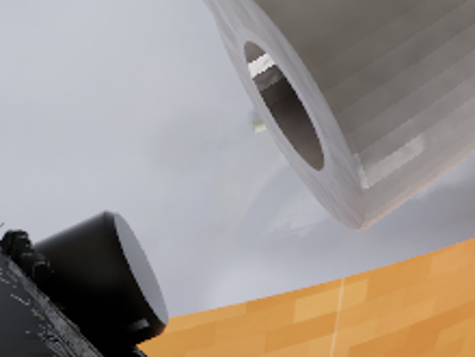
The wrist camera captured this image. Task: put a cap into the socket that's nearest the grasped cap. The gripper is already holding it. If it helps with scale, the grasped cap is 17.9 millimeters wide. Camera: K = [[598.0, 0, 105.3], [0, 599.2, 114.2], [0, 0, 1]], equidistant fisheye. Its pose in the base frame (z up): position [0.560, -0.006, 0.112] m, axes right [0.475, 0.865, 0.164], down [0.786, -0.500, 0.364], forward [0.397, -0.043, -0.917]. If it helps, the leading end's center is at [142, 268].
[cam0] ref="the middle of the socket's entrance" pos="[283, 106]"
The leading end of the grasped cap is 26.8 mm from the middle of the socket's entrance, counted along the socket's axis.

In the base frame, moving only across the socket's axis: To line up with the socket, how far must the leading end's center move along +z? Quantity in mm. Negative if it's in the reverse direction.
-5.9
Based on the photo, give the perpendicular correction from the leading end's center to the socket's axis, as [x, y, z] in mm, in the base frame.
[-6.9, 0.0, -5.9]
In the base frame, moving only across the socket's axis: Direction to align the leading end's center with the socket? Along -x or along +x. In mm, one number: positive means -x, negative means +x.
6.9
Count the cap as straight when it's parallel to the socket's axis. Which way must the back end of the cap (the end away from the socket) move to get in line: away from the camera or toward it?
Toward it
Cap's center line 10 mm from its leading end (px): [74, 298]
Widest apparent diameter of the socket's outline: 150 px
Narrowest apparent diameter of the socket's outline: 33 px
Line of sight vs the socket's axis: 77°
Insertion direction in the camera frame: [0.86, -0.50, -0.04]
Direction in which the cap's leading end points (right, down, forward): [0.89, -0.44, -0.10]
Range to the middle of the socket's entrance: 8.1 cm
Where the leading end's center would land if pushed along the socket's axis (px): [319, 164]
